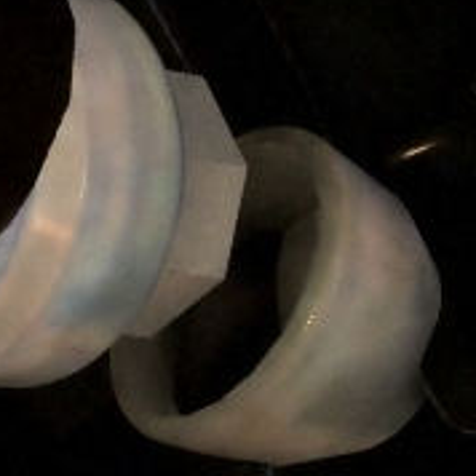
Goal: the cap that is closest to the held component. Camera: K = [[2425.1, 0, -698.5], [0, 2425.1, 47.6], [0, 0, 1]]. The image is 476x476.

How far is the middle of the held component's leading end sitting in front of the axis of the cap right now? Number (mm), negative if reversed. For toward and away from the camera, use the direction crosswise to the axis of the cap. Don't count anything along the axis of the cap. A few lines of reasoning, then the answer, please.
Leading end at x=137, y=197, cap at x=214, y=278
Gap along the axis ≈ 8.5 mm
Pushed straight in, it lands at x=213, y=234
Its miss has a component of 21.4 px away from the viewer
Scale that way ≈ 5.76 px/mm
Offset = 21.4 / 5.76 = 3.7 mm
Answer: -3.7
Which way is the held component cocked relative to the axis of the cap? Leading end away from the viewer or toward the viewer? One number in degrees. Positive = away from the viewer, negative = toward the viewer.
18
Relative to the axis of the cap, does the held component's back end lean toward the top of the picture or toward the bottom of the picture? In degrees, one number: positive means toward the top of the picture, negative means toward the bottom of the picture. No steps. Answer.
-13
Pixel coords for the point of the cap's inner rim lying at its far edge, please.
x=146, y=243
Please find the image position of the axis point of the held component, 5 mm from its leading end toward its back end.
x=97, y=191
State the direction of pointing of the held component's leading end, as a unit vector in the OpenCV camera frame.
[0.89, 0.14, 0.43]
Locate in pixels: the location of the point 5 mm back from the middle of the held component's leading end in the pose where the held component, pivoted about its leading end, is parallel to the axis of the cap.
x=92, y=175
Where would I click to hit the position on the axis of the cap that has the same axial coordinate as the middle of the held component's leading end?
x=137, y=240
